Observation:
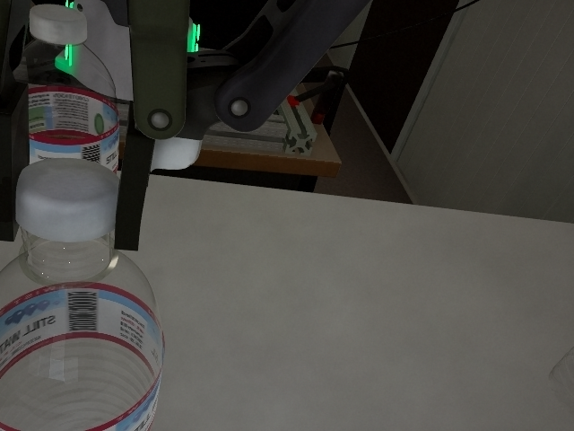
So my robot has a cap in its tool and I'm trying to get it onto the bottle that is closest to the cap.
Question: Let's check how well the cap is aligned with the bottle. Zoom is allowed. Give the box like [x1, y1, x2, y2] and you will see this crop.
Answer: [0, 120, 170, 290]
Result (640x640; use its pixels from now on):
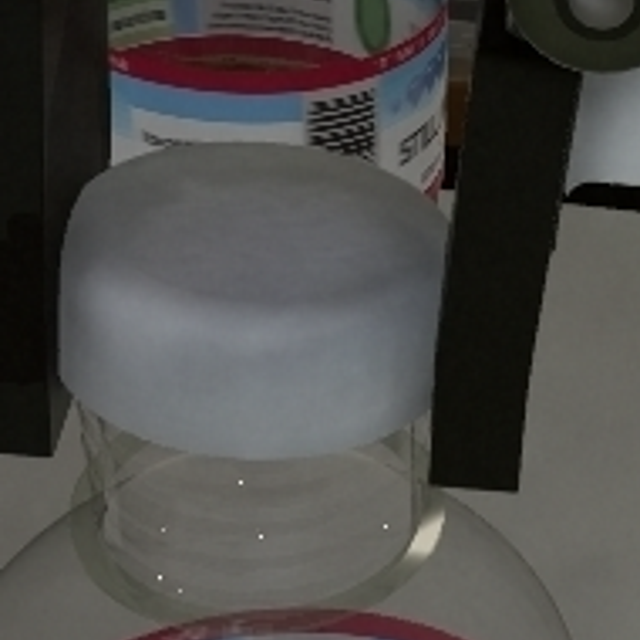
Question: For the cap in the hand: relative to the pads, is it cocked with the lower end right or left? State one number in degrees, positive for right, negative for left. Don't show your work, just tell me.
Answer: +1
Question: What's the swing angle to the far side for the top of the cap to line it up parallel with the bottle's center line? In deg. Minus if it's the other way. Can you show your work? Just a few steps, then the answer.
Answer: Lower end at (263, 351)
10 mm back along its center line: (267, 240)
If it were straight, that would be at (260, 247)
The difference has a component of 8.2 px to the far side
At about 8.12 px/mm, that's 8.2 / 8.12 = 1.0 mm
Its top leans asin(1.0 / 10) = 6° that way, so its lower end points to the near side
Answer: -6
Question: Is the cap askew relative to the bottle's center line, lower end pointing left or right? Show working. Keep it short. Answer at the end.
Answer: Lower end at (263, 351)
10 mm back along its center line: (267, 240)
If it were straight, that would be at (260, 247)
The difference has a component of 7.0 px right
At about 14.74 px/mm, that's 7.0 / 14.74 = 0.5 mm
Its top leans asin(0.5 / 10) = 3° that way, so its lower end points left
Answer: left
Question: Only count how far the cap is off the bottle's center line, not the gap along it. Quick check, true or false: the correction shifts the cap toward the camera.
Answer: True
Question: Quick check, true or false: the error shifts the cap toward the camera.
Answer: False
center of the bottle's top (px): (262, 407)
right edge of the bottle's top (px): (416, 403)
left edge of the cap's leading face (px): (52, 348)
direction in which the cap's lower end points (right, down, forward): [-0.26, 0.83, 0.50]
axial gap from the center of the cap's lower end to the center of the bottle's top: 3.8 mm
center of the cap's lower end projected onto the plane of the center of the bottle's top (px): (263, 389)
